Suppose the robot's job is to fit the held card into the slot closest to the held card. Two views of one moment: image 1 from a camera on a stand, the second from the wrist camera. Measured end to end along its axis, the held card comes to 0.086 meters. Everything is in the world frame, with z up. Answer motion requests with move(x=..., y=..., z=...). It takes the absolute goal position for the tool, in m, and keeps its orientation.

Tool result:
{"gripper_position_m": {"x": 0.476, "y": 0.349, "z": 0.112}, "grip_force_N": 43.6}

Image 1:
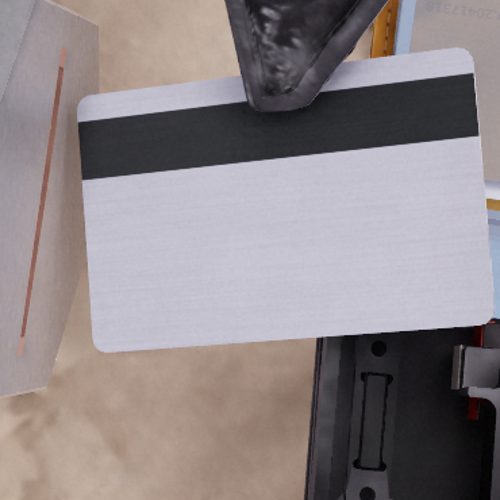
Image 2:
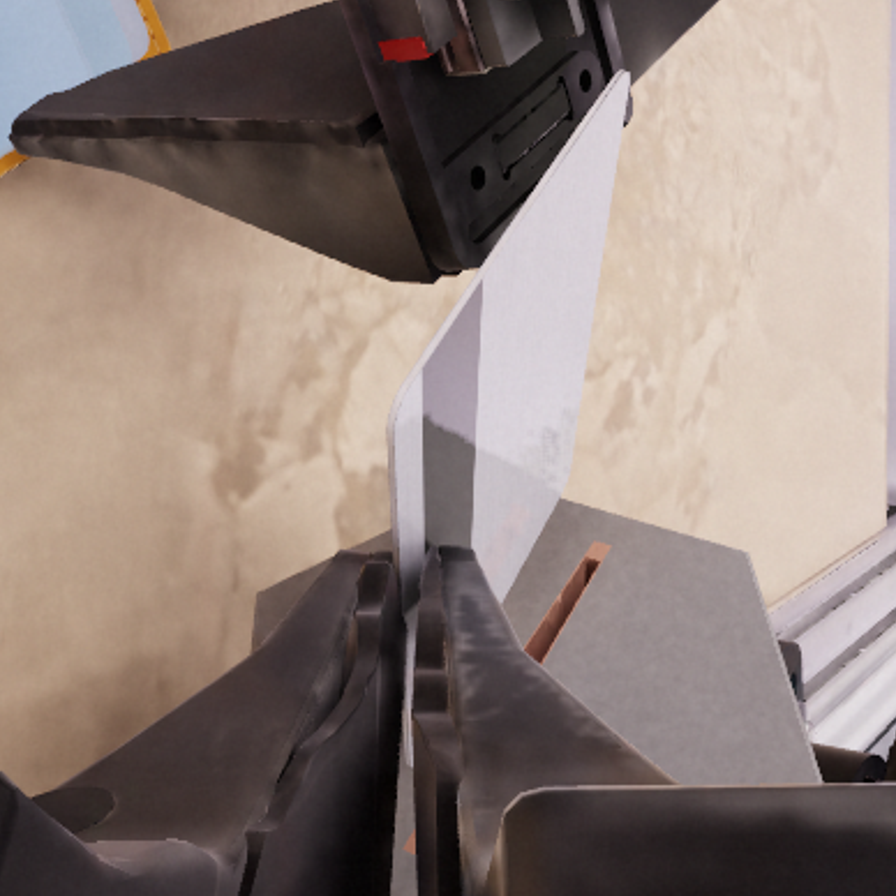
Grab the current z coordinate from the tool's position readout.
0.112
